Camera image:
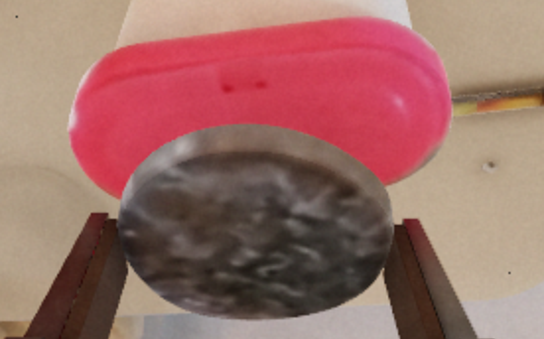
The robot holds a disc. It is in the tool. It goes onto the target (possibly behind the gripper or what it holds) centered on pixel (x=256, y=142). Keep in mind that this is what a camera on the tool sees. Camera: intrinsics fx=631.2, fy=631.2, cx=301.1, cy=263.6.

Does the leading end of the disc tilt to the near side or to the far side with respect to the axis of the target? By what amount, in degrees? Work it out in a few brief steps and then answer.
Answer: If it were straight, the disc would be seen about 48° from end-on
It's seen about 53° from end-on
Its back end leans 53 - 48 = 5° to the far side, so its leading end points to the near side
So: 5° to the near side
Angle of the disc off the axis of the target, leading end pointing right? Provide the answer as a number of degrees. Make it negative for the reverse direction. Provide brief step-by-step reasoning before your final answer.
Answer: Leading end at [254, 225]
10 mm back along its center line: [254, 260]
If it were straight, that would be at [253, 258]
The difference has a component of 0.7 px right
At about 4.44 px/mm, that's 0.7 / 4.44 = 0.2 mm
Its back end leans asin(0.2 / 10) = 1° that way, so its leading end points left
So: -1
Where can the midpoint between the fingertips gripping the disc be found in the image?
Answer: [257, 247]
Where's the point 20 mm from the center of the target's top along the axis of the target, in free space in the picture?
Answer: [254, 196]
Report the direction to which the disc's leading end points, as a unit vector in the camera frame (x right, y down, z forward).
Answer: [-0.02, -0.83, 0.56]
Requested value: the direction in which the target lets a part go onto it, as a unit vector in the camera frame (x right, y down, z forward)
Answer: [-0.01, -0.78, 0.63]
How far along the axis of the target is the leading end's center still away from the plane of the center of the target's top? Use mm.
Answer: 29.9 mm
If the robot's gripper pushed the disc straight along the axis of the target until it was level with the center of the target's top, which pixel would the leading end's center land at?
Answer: [258, 141]
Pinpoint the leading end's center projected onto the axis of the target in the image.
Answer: [252, 226]
